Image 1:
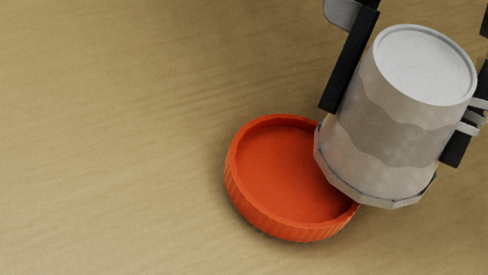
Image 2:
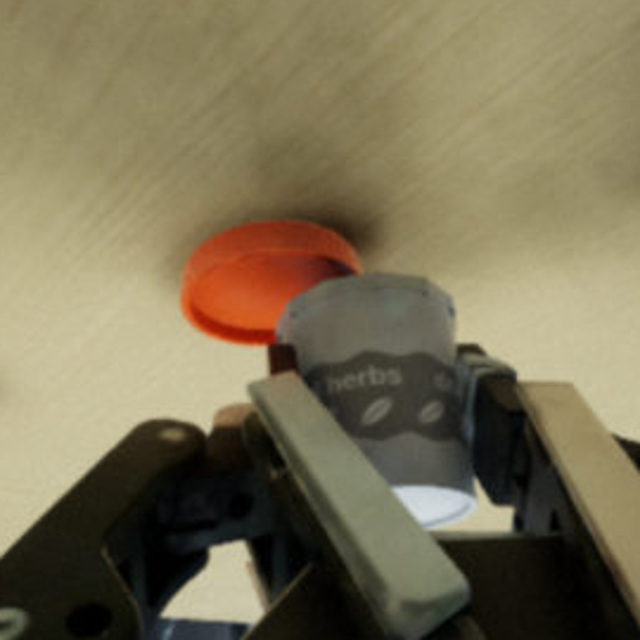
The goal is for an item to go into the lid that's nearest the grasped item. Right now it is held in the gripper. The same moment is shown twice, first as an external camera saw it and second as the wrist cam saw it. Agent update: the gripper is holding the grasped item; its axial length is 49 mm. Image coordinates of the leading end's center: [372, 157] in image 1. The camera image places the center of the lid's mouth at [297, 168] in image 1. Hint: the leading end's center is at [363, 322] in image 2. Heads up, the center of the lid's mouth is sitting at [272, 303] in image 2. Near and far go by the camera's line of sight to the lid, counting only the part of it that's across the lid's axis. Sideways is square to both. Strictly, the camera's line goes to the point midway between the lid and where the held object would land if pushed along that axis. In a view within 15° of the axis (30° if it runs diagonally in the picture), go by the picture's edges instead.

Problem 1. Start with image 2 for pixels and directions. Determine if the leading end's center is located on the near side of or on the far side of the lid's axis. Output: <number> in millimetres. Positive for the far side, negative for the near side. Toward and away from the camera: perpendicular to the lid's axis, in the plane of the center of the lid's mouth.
-5.5
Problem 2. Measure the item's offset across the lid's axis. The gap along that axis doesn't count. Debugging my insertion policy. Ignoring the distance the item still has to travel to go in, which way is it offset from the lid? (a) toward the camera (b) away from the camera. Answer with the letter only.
a
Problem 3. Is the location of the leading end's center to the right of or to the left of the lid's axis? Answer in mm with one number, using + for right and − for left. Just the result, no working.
23.6
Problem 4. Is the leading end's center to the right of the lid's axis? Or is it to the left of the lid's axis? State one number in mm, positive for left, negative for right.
-23.6
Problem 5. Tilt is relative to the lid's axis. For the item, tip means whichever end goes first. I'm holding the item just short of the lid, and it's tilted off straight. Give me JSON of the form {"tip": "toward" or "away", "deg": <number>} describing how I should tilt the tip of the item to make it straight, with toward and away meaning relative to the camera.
{"tip": "toward", "deg": 2}
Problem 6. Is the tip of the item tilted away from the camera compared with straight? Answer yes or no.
yes
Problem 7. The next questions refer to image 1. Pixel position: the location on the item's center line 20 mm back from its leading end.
[392, 121]
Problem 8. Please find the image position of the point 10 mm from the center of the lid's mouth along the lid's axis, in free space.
[306, 152]
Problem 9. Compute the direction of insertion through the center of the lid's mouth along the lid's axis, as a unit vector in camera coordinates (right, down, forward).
[-0.27, 0.61, 0.75]
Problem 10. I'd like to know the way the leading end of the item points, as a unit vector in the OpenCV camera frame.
[-0.26, 0.63, 0.73]
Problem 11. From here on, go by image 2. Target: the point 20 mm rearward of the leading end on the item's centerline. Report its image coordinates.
[373, 392]
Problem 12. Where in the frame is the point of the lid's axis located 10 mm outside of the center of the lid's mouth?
[274, 334]
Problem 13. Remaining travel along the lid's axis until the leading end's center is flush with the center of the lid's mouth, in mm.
12.2 mm
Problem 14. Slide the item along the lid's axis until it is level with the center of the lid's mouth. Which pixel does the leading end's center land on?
[357, 283]
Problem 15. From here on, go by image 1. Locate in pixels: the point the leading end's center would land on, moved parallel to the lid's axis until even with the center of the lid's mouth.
[360, 177]
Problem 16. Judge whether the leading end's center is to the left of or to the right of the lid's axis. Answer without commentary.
right
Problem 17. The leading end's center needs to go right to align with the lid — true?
no
